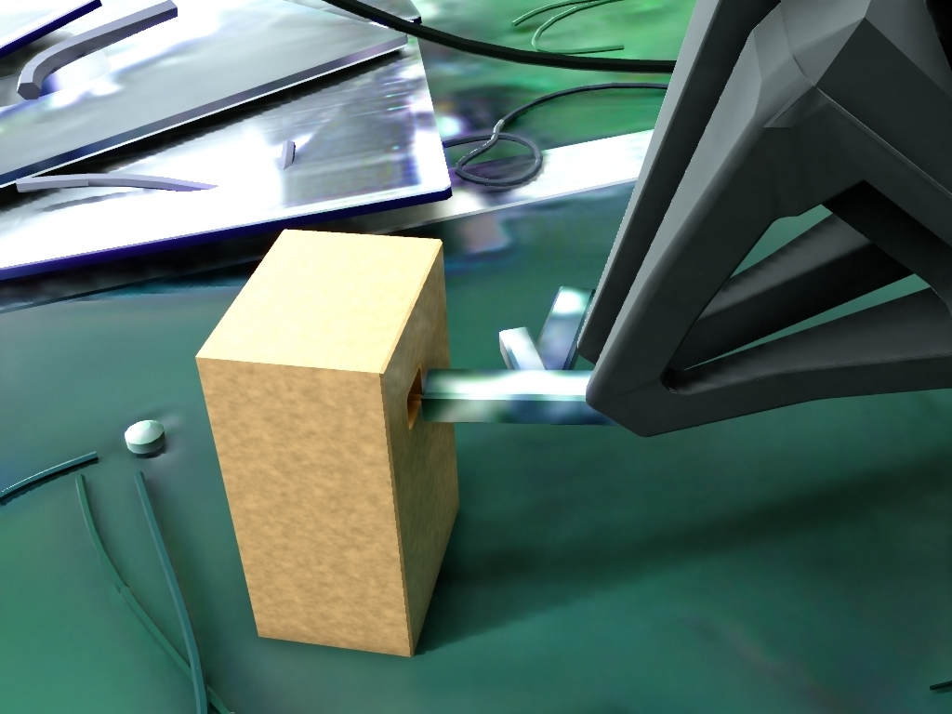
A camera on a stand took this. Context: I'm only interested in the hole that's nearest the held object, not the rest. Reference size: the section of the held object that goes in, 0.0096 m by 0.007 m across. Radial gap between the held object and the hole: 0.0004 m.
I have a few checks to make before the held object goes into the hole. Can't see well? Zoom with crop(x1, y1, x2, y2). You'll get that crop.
crop(390, 300, 620, 530)
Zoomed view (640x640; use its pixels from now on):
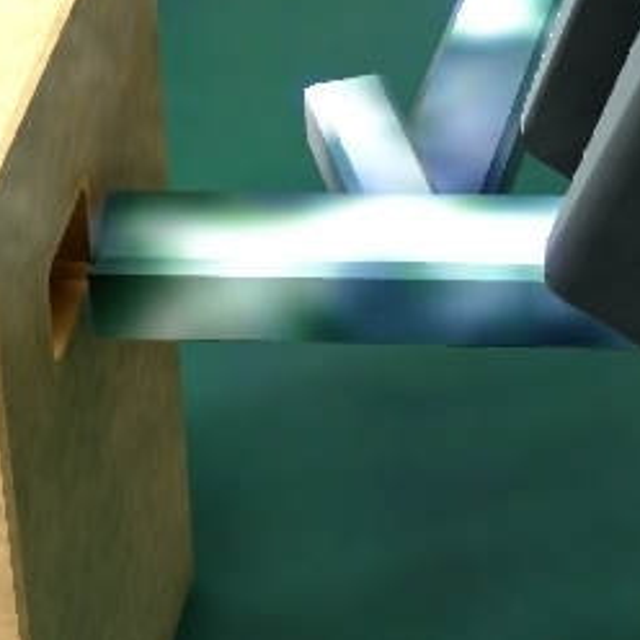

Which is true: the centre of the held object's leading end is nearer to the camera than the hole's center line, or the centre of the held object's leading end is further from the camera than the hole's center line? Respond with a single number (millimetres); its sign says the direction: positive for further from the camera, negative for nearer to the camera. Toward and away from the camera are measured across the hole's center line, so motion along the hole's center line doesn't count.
5.0

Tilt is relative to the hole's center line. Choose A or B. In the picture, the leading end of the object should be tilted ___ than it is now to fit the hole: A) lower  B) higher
B

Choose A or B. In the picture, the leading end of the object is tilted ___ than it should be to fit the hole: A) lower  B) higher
A

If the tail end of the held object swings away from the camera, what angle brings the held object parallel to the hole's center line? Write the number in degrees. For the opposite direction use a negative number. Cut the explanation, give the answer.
0
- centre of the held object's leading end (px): (97, 263)
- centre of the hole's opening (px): (70, 274)
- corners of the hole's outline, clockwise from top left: (84, 181), (92, 273), (55, 368), (47, 274)

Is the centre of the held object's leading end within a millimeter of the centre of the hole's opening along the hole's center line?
yes
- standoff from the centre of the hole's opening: 0.7 mm
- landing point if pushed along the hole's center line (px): (88, 262)
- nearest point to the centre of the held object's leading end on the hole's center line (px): (79, 275)
